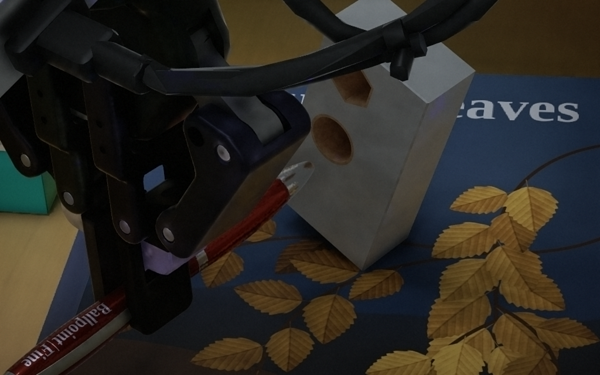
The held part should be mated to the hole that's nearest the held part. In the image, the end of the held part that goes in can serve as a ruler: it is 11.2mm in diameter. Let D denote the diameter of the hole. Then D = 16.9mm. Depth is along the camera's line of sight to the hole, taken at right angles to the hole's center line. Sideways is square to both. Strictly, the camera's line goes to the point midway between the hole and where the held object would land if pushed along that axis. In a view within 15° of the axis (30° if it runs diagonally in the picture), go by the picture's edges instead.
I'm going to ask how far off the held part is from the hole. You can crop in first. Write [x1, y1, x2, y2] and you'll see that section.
[260, 70, 420, 230]
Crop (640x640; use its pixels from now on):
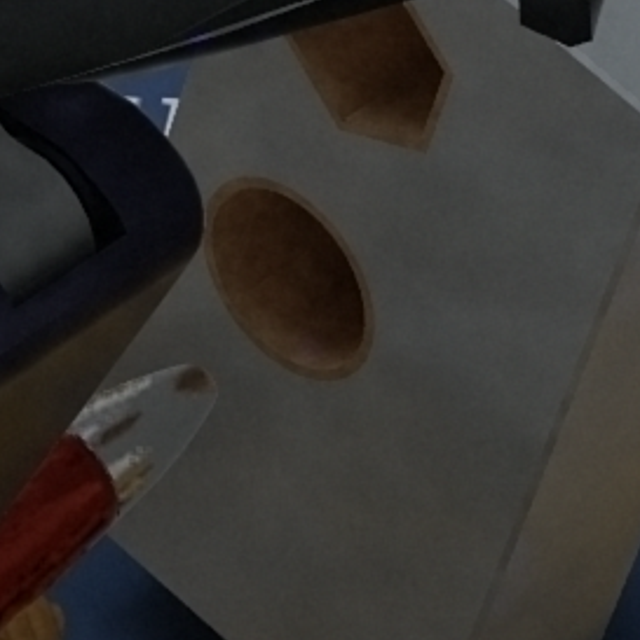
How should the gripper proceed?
Swing the held part's tail end 2.2 degrees up in the image and 4.5 degrees closer to the camera, pivoting on its leading end. Shift the held part 3.0 mm up in the image and 3.5 mm closer to the camera. Then push it straight in.
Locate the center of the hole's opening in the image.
(287, 279)
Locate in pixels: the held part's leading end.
(202, 381)
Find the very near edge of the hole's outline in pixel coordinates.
(338, 244)
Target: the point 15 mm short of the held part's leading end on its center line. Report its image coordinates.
(75, 476)
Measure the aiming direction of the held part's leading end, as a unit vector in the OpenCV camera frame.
[0.69, -0.52, 0.50]
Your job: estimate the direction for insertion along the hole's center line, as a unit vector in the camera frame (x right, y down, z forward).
[0.68, -0.47, 0.57]
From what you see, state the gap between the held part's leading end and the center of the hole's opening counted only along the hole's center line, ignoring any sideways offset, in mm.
10.4
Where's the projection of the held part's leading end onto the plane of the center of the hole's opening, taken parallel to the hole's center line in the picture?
(287, 323)
